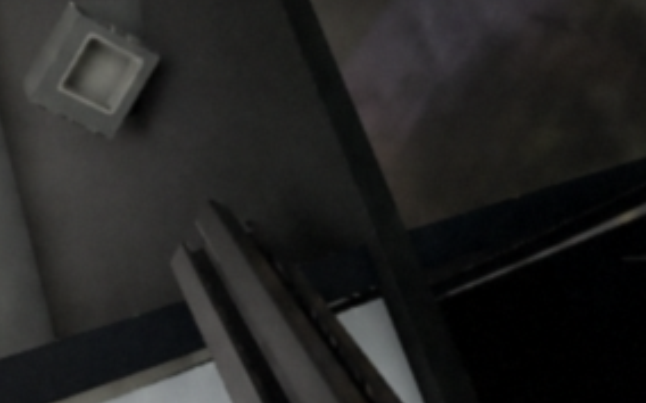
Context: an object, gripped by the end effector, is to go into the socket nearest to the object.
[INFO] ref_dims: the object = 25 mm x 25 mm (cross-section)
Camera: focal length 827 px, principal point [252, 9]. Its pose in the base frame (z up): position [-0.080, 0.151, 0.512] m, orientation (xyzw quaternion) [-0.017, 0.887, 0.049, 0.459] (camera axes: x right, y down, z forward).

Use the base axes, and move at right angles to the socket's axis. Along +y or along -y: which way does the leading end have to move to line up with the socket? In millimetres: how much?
12.0 mm -y

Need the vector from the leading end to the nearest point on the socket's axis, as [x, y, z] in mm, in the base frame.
[-0.5, -12.0, 4.1]

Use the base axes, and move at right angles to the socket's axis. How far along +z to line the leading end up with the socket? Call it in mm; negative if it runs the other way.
4.1

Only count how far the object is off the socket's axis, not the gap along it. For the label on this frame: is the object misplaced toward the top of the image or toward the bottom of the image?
Bottom

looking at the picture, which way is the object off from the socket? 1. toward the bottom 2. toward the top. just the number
1

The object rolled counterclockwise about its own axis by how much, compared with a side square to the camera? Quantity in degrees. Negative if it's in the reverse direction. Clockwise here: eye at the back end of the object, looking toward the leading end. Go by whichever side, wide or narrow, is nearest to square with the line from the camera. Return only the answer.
29

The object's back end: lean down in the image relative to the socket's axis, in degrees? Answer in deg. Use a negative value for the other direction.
-4

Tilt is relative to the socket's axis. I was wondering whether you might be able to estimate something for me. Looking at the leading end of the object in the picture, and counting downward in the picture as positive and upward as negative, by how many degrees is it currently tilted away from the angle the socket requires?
+4°

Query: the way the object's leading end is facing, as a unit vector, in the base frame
[0.95, -0.05, -0.32]
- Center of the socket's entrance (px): [101, 74]
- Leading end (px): [220, 246]
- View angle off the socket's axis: 20°
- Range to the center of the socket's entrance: 42.1 cm
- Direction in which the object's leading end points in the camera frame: [-0.29, -0.14, 0.95]

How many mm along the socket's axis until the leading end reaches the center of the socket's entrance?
Can't tell exactly at this size: roughly 144 to 187 mm. A closer look would settle it.
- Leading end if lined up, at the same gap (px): [209, 214]
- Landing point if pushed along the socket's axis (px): [109, 96]
